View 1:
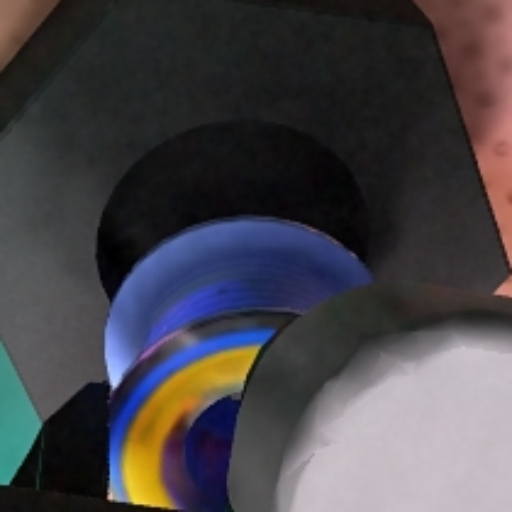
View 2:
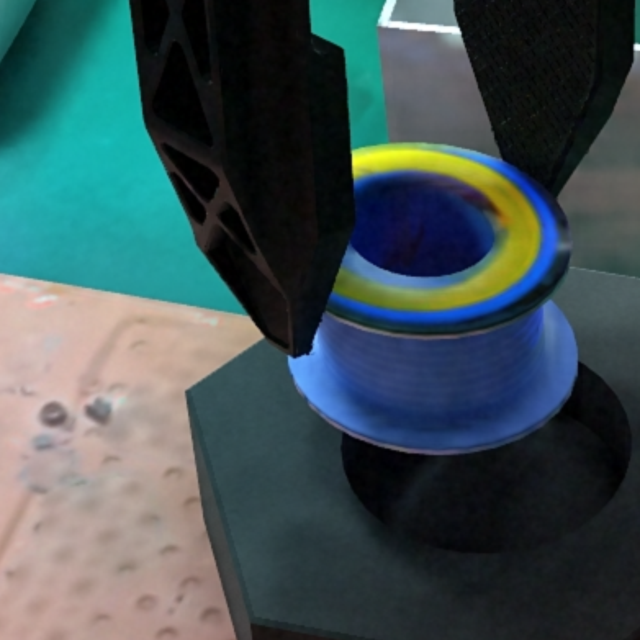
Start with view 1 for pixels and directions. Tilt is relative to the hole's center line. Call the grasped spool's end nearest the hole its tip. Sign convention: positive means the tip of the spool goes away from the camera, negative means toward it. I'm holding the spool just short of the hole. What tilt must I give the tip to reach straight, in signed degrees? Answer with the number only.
-2
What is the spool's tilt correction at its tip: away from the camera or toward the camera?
The tip needs 2° toward the camera.
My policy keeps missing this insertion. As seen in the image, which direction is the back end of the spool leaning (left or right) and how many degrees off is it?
Left, 7 degrees
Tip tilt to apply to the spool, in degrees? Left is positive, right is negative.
+7°
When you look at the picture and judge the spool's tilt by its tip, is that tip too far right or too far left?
The tip is too far right.
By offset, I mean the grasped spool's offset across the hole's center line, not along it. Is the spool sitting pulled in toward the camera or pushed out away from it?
Pushed out away from the camera, 9 mm.
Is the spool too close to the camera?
No.
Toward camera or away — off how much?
9 mm away from the camera.
